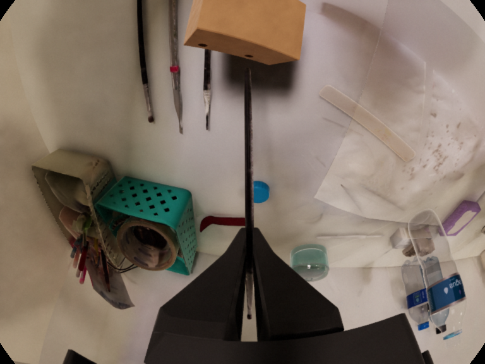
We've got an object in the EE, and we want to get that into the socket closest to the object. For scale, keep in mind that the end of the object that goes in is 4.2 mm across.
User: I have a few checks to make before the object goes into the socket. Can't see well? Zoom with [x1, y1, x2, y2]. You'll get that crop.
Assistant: [200, 40, 300, 140]
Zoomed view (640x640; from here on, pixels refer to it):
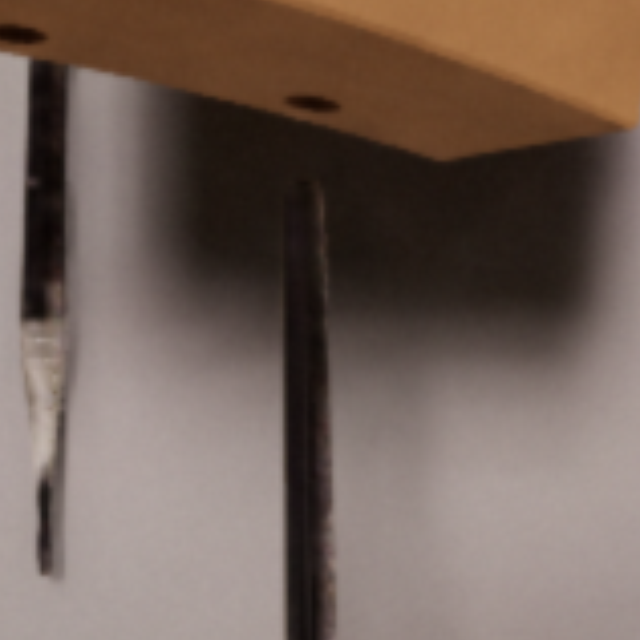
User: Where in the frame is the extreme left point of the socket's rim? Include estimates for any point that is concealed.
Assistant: (283, 99)
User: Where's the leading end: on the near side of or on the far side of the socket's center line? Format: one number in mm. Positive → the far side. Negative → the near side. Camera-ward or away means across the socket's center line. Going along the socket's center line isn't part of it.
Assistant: 2.2
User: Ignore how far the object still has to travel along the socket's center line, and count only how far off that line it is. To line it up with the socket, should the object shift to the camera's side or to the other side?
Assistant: the camera's side
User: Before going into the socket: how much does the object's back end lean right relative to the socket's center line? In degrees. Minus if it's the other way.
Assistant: 9
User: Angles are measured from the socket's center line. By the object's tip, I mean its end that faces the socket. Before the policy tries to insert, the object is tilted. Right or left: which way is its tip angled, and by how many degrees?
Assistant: Left, 9 degrees
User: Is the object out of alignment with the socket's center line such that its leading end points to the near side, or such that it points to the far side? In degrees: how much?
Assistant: Far side, 14 degrees
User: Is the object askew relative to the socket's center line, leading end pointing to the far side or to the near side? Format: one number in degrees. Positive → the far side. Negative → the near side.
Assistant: 14
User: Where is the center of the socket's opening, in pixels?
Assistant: (311, 103)
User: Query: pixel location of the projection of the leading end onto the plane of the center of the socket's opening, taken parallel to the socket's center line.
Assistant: (313, 110)
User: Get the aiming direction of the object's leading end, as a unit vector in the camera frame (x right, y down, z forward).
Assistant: [-0.01, -0.99, -0.10]
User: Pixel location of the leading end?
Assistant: (302, 181)
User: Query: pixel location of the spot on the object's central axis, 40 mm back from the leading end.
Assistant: (309, 592)
